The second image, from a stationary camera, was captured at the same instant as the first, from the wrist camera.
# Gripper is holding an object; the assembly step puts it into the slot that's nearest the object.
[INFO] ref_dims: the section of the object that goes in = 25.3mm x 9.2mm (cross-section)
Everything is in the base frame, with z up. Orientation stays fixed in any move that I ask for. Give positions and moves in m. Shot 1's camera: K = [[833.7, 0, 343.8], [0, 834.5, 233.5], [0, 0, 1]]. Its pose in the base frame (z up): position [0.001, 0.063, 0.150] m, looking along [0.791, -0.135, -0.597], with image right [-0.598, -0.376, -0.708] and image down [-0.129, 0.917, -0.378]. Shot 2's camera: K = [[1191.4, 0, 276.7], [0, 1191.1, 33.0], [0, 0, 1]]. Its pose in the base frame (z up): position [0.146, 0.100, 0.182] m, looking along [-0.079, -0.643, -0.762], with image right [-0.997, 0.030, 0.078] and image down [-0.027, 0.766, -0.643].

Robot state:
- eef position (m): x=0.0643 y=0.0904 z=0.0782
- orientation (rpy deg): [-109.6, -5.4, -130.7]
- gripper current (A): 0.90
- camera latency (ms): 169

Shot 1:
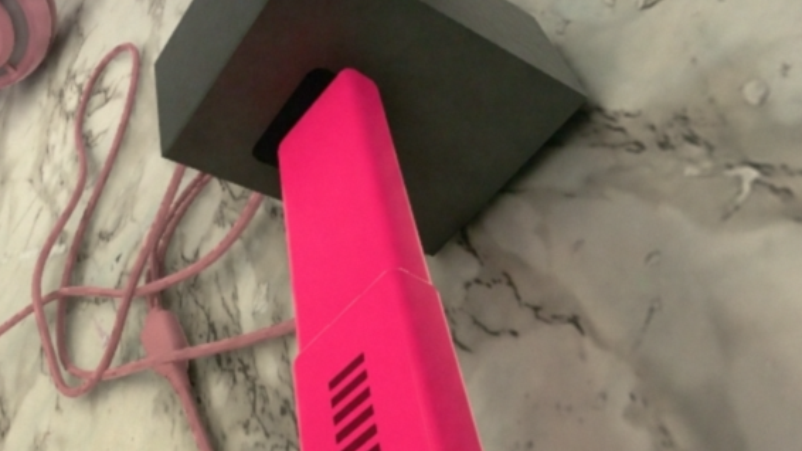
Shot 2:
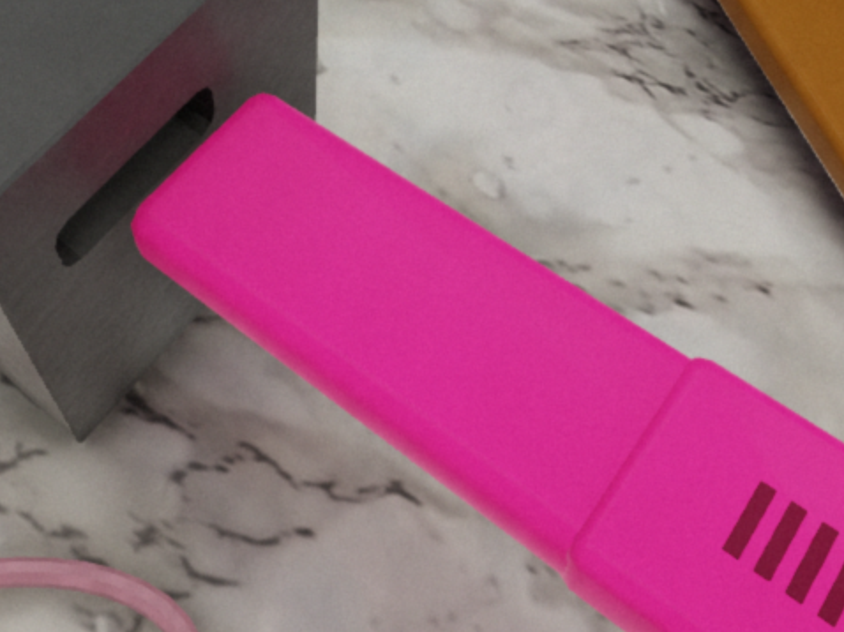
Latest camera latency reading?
169 ms
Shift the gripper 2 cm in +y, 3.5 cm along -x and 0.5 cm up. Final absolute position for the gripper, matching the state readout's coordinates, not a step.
x=0.0293 y=0.1104 z=0.0832
